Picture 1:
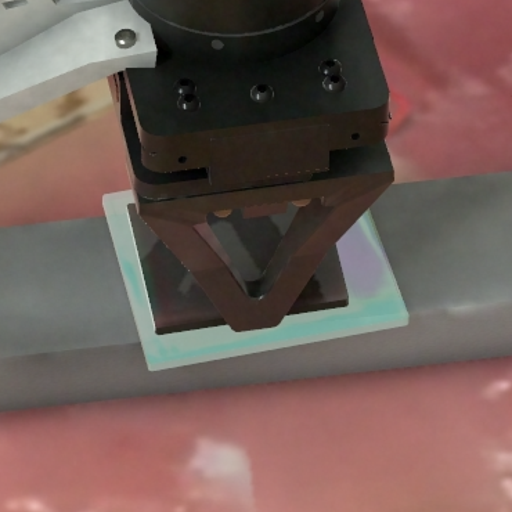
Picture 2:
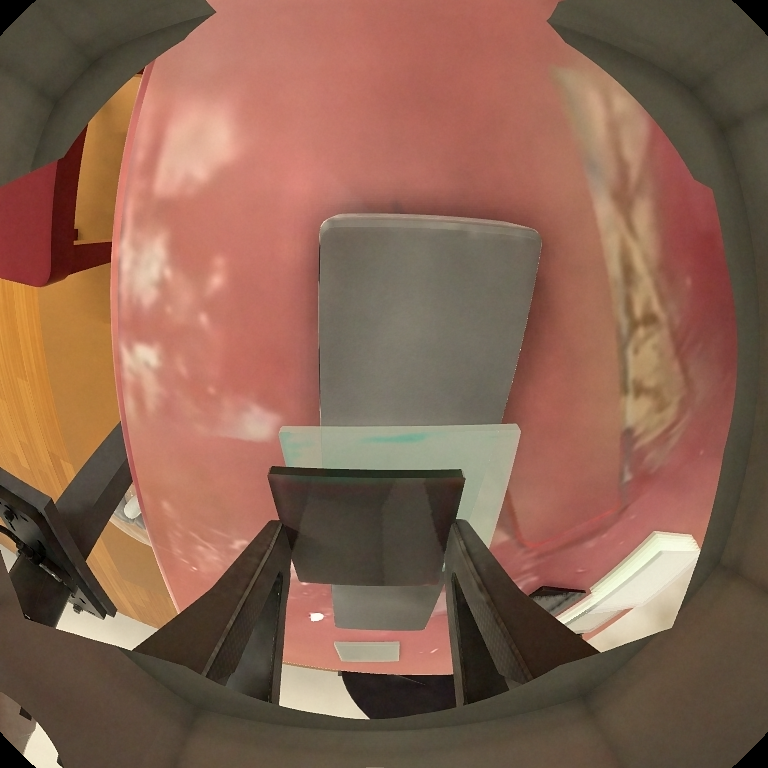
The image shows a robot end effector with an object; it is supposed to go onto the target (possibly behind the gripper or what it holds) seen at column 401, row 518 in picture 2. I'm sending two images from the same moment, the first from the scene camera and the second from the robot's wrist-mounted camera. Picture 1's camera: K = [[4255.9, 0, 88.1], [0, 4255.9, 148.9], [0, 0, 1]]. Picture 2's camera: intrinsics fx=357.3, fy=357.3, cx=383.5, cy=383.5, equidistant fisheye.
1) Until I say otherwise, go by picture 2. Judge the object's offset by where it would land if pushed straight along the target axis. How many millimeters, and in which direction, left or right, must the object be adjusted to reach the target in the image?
11.0 mm, right

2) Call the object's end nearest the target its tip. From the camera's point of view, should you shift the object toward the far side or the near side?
The far side

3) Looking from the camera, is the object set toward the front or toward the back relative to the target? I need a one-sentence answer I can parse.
It is set toward the front.

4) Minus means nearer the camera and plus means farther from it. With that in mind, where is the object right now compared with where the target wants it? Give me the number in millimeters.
-6.0 mm

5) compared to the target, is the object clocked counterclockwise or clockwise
clockwise
